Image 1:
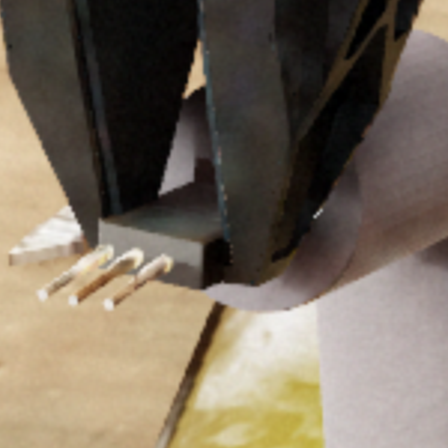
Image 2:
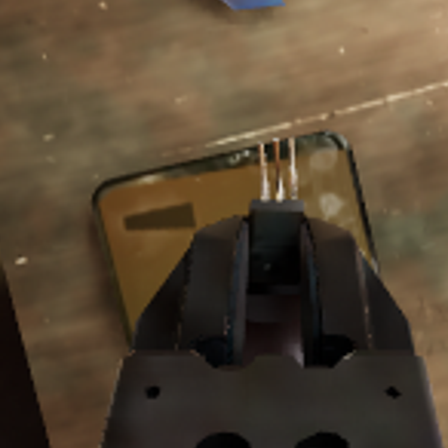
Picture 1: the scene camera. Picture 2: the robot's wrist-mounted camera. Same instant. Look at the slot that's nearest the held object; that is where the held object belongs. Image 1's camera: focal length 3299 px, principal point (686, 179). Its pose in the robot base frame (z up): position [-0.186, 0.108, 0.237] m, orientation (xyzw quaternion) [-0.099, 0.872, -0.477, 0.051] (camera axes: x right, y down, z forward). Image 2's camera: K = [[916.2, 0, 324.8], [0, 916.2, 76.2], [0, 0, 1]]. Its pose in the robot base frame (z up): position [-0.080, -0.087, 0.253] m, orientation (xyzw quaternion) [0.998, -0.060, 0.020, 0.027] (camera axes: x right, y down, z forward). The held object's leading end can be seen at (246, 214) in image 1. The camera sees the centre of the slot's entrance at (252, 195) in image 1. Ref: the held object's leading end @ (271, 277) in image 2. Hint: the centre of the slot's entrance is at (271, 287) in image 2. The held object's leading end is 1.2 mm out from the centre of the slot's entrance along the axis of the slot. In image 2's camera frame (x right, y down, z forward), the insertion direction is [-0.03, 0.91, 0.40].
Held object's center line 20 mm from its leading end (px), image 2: (274, 191)
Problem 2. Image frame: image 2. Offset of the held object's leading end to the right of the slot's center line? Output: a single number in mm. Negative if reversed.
0
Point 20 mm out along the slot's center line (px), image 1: (152, 235)
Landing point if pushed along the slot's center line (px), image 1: (252, 212)
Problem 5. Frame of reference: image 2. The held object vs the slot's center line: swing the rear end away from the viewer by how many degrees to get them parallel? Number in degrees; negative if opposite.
-3
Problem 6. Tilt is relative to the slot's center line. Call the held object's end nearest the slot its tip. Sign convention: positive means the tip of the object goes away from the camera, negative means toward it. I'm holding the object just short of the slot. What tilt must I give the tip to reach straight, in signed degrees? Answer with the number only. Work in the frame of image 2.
3
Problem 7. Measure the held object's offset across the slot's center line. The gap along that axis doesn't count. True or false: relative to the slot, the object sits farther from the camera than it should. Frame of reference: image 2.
True
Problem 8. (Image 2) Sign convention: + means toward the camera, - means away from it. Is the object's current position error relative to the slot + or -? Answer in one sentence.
The error is -.
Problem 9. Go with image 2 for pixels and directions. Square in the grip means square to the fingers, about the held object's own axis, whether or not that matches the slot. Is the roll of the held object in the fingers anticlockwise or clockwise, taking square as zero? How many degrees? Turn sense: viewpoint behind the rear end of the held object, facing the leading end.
0°
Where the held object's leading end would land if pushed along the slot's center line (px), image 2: (271, 282)
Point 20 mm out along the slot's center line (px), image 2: (272, 203)
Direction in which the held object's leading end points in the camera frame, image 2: [-0.05, 0.93, 0.35]
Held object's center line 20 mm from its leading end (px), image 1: (139, 265)
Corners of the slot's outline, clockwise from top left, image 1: (195, 157), (315, 182), (310, 234), (190, 208)
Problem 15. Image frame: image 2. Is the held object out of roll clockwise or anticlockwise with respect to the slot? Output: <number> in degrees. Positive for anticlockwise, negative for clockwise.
0
